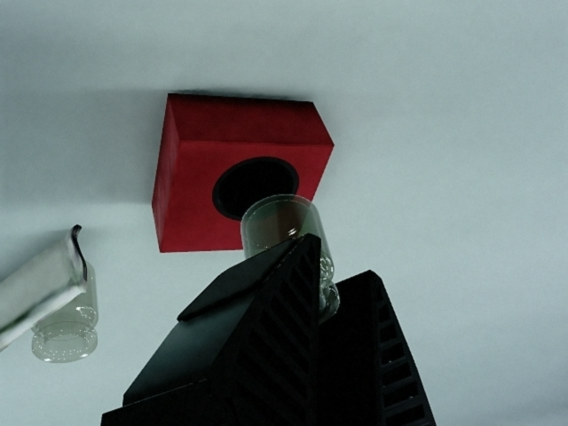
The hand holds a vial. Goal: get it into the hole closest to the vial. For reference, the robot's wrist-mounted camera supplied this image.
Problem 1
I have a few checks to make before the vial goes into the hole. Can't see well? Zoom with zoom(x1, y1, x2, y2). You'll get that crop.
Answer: zoom(160, 90, 340, 270)
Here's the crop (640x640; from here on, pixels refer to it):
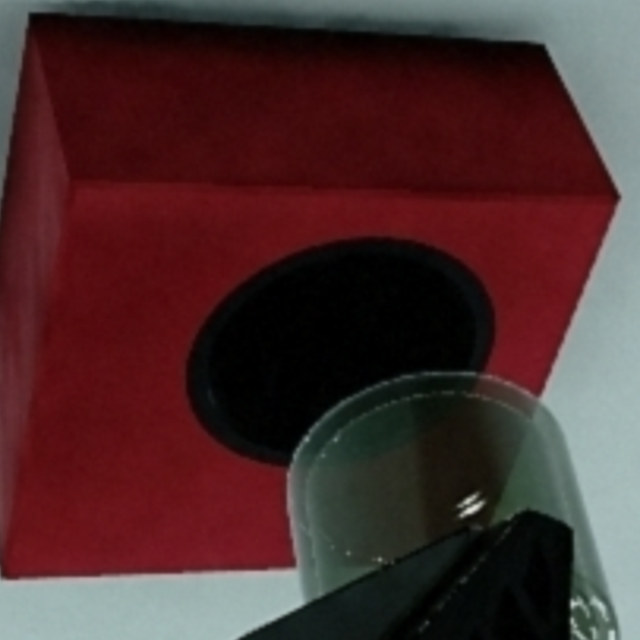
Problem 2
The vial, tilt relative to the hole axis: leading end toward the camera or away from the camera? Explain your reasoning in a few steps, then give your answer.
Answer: If it were straight, the vial would be seen about 50° from end-on
It's seen about 47° from end-on
Its tail end leans 50 - 47 = 3° toward the camera, so its leading end points away from the camera
Answer: Away
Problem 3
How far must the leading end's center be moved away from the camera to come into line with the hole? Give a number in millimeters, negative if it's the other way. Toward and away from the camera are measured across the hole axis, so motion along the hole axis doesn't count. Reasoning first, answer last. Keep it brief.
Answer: Leading end at [427, 471], hole at [343, 358]
Gap along the axis ≈ 16.3 mm
Pushed straight in, it lands at [374, 324]
Its miss has a component of 21.5 px toward the camera
Scale that way ≈ 8.53 px/mm
Offset = 21.5 / 8.53 = 2.5 mm
Answer: 2.5
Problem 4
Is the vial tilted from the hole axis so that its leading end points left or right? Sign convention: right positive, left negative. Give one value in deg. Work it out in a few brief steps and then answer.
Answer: Leading end at [427, 471]
10 mm back along its center line: [448, 570]
If it were straight, that would be at [463, 571]
The difference has a component of 13.4 px left
At about 13.83 px/mm, that's 13.4 / 13.83 = 1.0 mm
Its tail end leans asin(1.0 / 10) = 6° that way, so its leading end points right
Answer: 6
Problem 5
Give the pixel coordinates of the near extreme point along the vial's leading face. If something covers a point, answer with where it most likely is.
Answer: [395, 373]
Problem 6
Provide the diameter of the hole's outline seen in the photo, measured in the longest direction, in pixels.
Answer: 276 px
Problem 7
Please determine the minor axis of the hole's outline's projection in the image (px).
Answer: 189 px
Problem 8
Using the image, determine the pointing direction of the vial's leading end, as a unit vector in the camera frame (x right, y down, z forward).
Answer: [-0.16, -0.70, 0.69]
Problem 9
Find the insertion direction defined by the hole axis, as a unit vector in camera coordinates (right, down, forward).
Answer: [-0.27, -0.71, 0.65]
